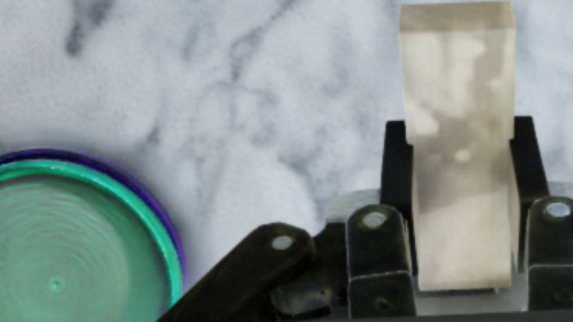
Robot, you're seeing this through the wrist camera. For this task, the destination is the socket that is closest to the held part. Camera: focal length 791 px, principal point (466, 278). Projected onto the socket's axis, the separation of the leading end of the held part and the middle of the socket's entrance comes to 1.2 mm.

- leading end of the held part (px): (464, 272)
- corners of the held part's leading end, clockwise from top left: (419, 257), (506, 254), (510, 288), (419, 291)
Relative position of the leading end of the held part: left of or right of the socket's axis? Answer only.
right
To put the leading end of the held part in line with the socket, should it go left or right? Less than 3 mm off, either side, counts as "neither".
left
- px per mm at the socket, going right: 3.5
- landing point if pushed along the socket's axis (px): (464, 275)
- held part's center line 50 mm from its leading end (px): (459, 117)
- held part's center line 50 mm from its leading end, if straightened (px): (459, 125)
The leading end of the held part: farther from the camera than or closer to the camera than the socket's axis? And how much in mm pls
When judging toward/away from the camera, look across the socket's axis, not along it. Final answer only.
closer, 0.4 mm
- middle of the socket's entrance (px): (449, 275)
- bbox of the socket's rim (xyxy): [402, 252, 499, 299]
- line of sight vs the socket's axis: 44°
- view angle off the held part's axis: 48°
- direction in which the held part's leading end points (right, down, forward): [0.02, 0.74, 0.67]
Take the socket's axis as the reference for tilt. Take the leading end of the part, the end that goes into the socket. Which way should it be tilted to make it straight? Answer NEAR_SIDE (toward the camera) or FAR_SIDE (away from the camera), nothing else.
FAR_SIDE
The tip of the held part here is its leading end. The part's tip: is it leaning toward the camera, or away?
toward
